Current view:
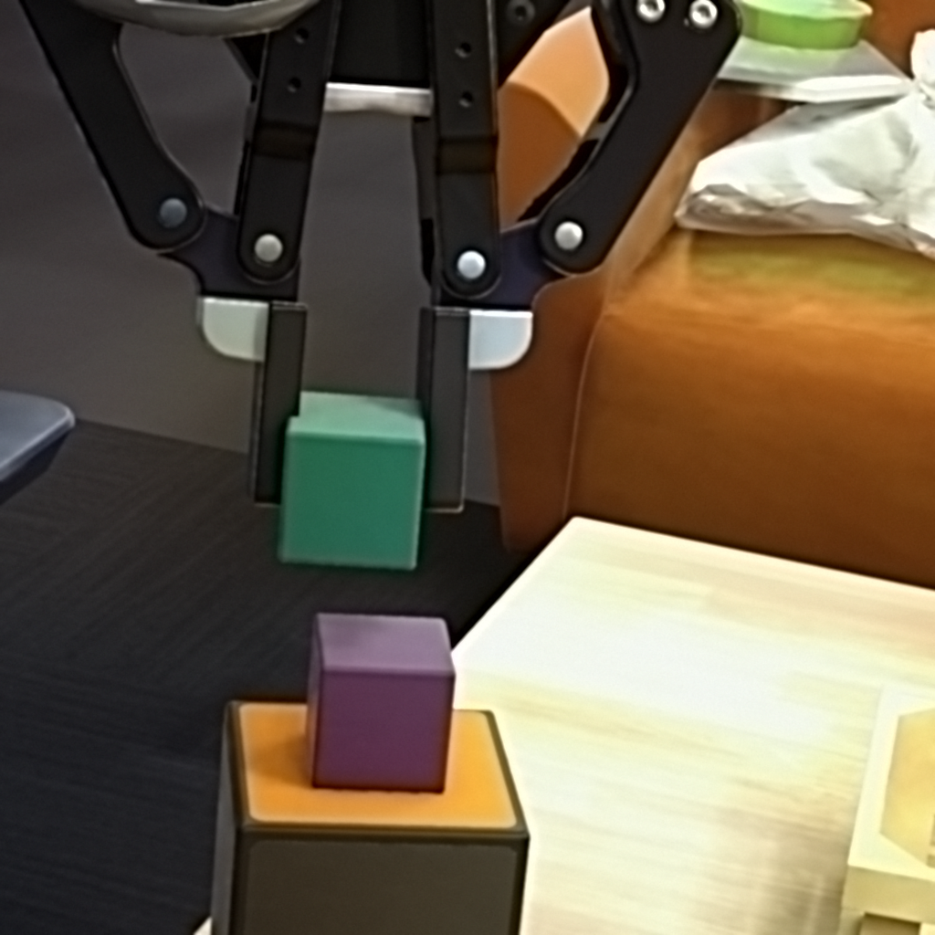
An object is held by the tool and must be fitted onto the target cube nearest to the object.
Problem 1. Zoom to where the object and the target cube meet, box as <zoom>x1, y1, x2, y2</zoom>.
<zoom>140, 340, 530, 730</zoom>
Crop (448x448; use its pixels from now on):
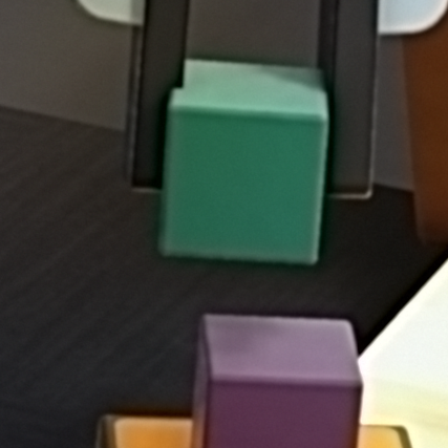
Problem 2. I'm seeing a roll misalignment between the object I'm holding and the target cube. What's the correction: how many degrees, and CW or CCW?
4.1° CCW
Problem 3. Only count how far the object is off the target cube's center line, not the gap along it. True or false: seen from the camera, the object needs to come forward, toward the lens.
True
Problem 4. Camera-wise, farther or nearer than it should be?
Farther
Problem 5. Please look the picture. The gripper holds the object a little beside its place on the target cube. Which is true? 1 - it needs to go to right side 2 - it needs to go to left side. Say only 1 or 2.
1
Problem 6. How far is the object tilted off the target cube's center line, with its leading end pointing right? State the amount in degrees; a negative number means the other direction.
+0.5
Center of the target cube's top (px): [281, 347]
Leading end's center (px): [237, 233]
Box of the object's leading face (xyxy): [158, 201, 316, 266]
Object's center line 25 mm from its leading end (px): [248, 87]
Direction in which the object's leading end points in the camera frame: [-0.08, 0.94, 0.32]
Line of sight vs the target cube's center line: 66.3°
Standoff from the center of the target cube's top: 16.4 mm
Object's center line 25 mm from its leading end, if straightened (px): [249, 89]
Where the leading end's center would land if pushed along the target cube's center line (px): [230, 325]
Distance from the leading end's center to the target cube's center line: 11.2 mm
